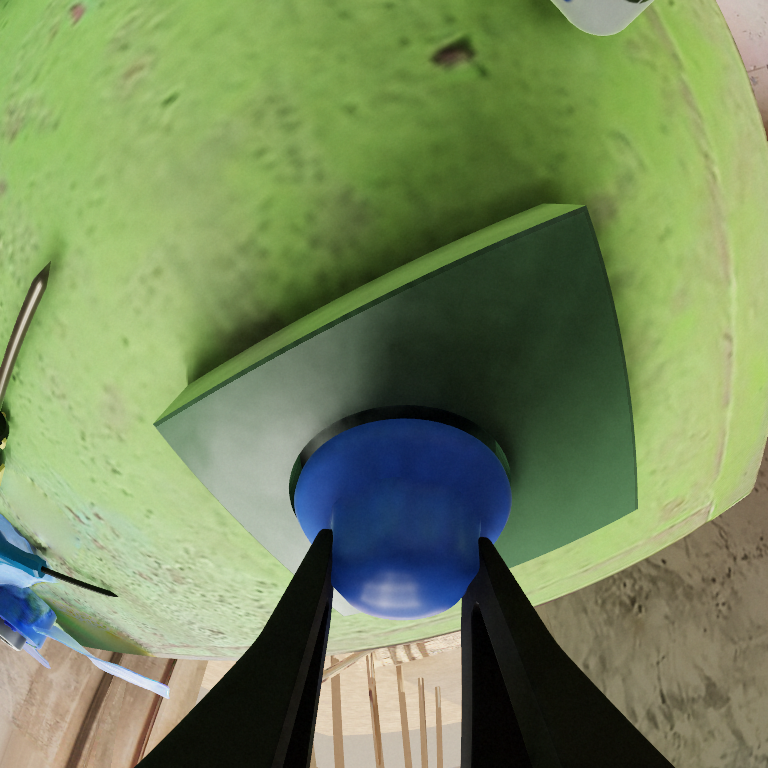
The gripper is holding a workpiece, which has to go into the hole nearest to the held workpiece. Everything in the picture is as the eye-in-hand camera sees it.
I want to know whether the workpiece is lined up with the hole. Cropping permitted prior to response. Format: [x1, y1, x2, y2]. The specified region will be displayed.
[190, 280, 590, 680]
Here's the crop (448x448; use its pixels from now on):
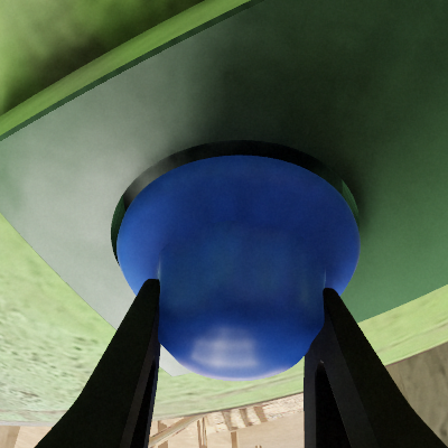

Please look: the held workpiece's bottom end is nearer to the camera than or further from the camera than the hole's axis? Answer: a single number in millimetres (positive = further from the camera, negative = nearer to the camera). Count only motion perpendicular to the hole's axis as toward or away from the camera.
0

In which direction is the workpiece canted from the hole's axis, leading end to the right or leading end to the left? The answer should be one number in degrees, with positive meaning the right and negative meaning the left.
2.4

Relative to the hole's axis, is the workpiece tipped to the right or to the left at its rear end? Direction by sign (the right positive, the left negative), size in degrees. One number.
-2.4
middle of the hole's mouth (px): (236, 249)
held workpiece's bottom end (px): (238, 256)
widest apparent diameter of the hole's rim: 249 px
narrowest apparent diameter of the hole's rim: 180 px
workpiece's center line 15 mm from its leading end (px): (238, 307)
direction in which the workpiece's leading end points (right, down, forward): [0.04, -0.45, 0.89]
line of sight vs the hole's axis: 44.6°
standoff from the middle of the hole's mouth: 3 mm
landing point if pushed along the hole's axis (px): (238, 248)
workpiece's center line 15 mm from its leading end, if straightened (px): (241, 306)
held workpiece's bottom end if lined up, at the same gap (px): (236, 257)
